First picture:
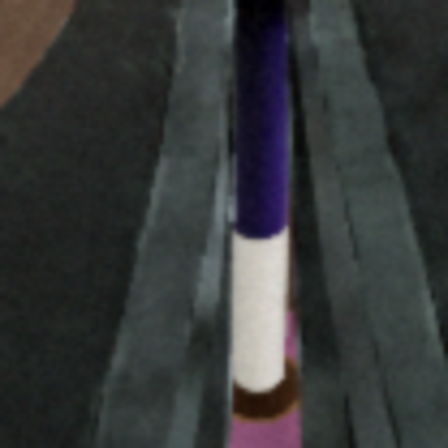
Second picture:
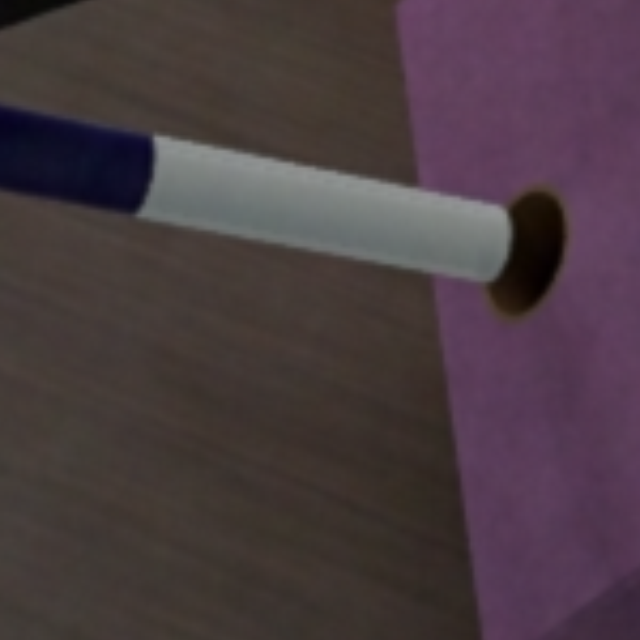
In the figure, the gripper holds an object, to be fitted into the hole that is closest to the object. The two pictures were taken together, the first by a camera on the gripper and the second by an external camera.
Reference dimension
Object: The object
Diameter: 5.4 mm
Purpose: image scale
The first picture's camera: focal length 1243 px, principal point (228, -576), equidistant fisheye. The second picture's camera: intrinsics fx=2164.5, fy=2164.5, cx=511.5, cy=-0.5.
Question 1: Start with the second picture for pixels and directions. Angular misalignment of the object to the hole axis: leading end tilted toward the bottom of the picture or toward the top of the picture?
up
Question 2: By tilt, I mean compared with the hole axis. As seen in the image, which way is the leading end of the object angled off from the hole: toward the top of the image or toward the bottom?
top
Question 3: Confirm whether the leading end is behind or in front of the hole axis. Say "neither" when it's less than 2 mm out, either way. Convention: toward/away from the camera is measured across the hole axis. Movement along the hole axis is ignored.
neither
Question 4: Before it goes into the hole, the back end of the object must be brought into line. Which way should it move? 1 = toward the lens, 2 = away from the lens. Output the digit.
1
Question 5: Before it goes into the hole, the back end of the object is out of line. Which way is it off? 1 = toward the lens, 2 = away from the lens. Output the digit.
2
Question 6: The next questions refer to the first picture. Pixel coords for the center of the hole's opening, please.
(258, 385)
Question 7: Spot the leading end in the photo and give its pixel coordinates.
(258, 372)
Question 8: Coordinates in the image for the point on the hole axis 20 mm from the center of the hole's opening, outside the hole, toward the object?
(258, 298)
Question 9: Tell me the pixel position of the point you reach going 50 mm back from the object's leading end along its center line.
(259, 34)
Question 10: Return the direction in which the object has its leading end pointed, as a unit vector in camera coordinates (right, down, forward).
[0.01, 0.99, 0.17]
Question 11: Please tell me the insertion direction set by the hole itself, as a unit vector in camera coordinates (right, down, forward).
[0.02, 0.95, 0.31]
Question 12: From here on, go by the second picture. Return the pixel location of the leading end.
(491, 244)
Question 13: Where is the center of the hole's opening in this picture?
(525, 252)
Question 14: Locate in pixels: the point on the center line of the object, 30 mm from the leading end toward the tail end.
(81, 163)
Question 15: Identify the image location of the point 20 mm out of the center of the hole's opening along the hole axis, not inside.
(286, 174)
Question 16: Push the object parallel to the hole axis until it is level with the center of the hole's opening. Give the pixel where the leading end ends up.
(523, 254)
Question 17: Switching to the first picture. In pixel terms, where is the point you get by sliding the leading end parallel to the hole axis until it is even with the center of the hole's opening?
(258, 383)
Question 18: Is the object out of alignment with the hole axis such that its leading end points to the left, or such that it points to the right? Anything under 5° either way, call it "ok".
ok
